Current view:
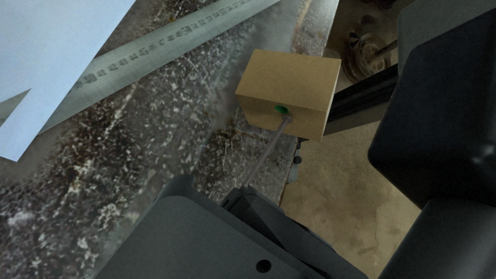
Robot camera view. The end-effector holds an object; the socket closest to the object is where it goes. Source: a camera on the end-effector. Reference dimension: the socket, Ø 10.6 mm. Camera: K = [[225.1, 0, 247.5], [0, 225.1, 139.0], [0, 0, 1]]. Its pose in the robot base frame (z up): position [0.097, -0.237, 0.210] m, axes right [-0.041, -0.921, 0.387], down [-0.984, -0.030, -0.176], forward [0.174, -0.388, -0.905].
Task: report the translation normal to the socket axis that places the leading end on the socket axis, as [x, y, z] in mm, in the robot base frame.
[3.5, 7.5, 1.4]

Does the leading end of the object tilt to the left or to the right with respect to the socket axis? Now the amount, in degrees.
right, 11.8°

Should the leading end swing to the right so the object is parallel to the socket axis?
no

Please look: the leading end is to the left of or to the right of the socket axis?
right

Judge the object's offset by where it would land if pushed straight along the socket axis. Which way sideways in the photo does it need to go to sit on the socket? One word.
left

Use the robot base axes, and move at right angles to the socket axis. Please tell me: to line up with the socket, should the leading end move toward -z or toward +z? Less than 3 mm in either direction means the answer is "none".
none

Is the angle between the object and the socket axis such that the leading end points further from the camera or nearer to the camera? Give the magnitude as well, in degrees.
further, 1.4°

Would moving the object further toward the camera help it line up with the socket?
Yes

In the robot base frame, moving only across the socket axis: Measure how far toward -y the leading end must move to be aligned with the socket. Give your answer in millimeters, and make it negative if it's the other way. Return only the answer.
-8

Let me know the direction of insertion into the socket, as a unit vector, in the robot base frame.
[0.91, -0.42, 0.00]
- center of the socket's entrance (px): (281, 109)
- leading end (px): (288, 117)
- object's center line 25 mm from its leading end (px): (272, 141)
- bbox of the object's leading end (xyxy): [282, 113, 293, 121]
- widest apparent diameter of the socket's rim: 13 px
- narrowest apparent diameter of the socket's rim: 6 px
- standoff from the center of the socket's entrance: 3 mm
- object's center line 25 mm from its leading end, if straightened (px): (278, 144)
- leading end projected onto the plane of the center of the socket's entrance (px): (289, 114)
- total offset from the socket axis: 8 mm
